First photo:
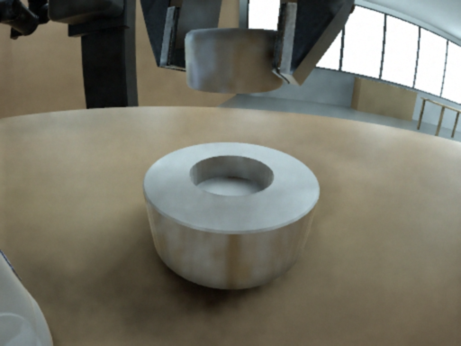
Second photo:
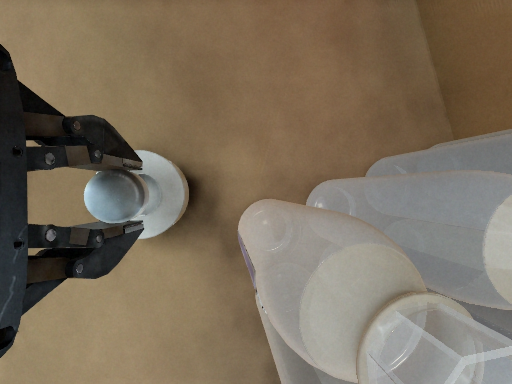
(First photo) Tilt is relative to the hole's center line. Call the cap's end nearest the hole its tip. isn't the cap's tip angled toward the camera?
no
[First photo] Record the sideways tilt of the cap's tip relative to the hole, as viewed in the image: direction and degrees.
Right, 1.8°
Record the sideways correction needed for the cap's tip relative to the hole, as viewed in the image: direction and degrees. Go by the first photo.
Left, 1.8°
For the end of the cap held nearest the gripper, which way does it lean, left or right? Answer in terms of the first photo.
left
